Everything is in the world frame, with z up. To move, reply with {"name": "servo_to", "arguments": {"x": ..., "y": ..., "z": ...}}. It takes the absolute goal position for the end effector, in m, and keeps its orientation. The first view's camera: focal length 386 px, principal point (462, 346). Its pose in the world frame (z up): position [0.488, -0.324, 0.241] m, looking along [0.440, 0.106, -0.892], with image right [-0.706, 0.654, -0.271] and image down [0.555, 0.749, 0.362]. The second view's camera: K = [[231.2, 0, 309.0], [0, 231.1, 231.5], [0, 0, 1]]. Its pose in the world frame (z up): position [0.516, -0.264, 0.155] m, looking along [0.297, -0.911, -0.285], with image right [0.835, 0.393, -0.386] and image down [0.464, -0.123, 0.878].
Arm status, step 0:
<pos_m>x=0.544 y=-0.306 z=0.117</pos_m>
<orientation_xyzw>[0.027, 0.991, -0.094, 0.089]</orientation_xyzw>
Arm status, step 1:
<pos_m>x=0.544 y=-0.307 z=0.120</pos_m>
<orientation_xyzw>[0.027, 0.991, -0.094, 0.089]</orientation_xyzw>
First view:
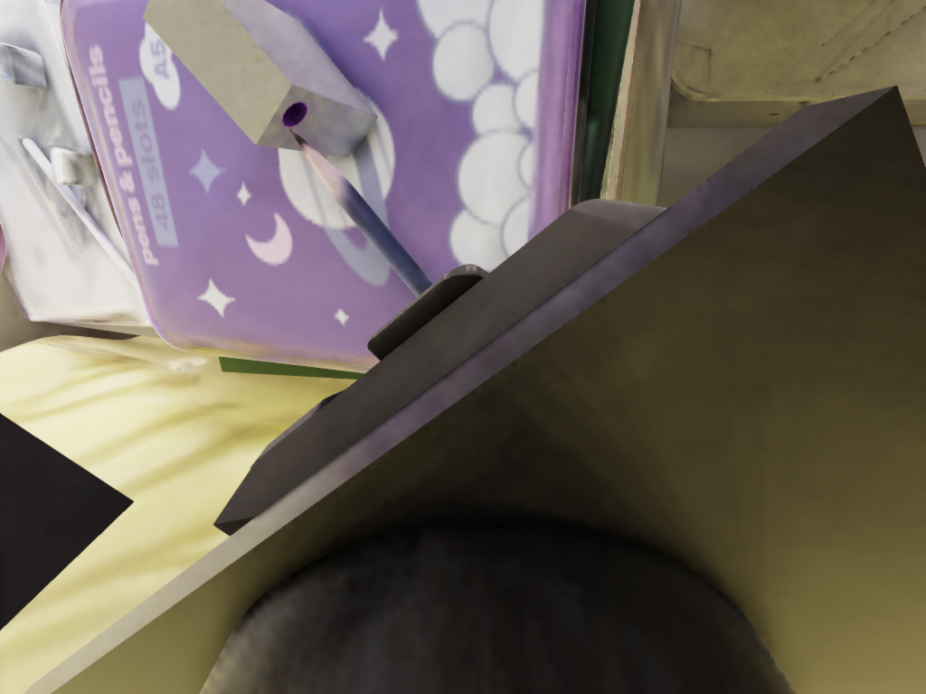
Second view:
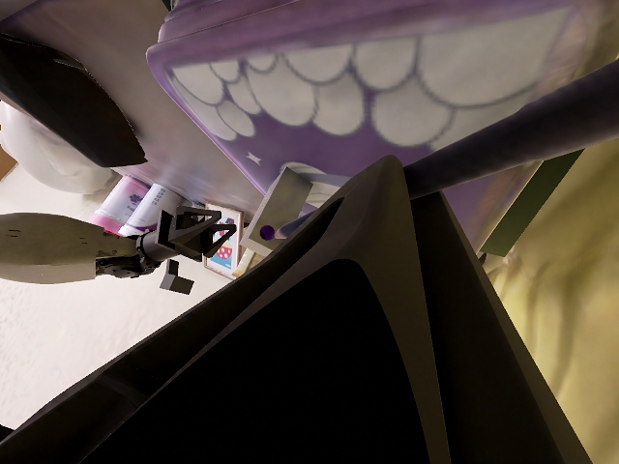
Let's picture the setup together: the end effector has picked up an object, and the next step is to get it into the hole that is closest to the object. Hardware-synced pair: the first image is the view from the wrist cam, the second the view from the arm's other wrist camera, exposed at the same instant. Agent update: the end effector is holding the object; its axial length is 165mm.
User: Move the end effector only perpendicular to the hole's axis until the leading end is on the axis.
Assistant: {"name": "servo_to", "arguments": {"x": 0.540, "y": -0.307, "z": 0.119}}

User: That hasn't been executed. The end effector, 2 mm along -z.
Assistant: {"name": "servo_to", "arguments": {"x": 0.544, "y": -0.307, "z": 0.118}}
